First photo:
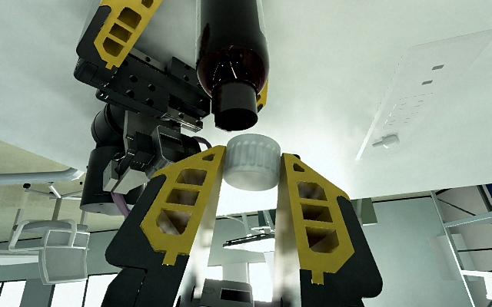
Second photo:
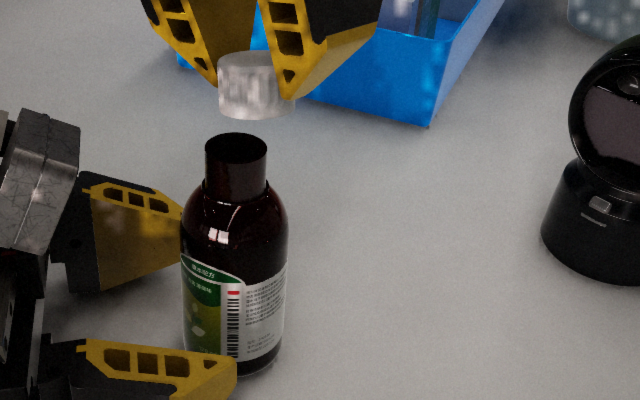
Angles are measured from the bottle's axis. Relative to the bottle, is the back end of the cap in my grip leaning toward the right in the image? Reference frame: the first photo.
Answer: No
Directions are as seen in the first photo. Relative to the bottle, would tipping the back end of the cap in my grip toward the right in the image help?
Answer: Yes
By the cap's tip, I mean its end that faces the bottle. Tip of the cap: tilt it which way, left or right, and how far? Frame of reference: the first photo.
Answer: 9° to the left
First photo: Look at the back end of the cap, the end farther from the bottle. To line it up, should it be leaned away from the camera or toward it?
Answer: Away
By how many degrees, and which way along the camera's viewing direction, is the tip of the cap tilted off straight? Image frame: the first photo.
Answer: 7° away from the camera
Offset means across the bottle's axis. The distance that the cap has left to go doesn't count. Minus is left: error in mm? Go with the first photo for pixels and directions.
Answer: 8.6 mm
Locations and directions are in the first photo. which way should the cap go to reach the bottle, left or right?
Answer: left
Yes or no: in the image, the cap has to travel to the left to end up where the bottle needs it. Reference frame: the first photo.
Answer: Yes
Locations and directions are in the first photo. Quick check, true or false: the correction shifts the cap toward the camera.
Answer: False
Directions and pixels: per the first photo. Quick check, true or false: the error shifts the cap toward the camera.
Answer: True
